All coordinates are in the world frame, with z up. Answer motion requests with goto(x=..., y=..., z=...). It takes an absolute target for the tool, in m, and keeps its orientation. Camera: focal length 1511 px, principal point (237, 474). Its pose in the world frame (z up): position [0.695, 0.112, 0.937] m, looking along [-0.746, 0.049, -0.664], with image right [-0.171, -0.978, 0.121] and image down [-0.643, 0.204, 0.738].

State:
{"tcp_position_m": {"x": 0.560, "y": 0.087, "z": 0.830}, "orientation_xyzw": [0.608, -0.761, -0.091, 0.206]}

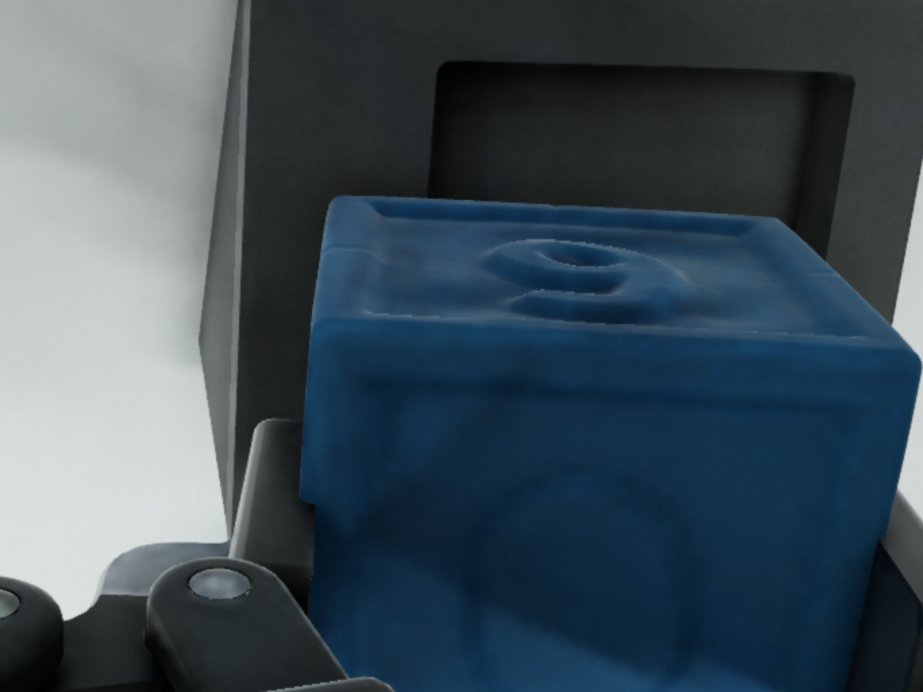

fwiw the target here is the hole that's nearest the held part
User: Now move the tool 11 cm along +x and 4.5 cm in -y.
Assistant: goto(x=0.670, y=0.042, z=0.830)
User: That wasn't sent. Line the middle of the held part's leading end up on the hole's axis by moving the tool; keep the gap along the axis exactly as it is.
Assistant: goto(x=0.568, y=0.068, z=0.825)
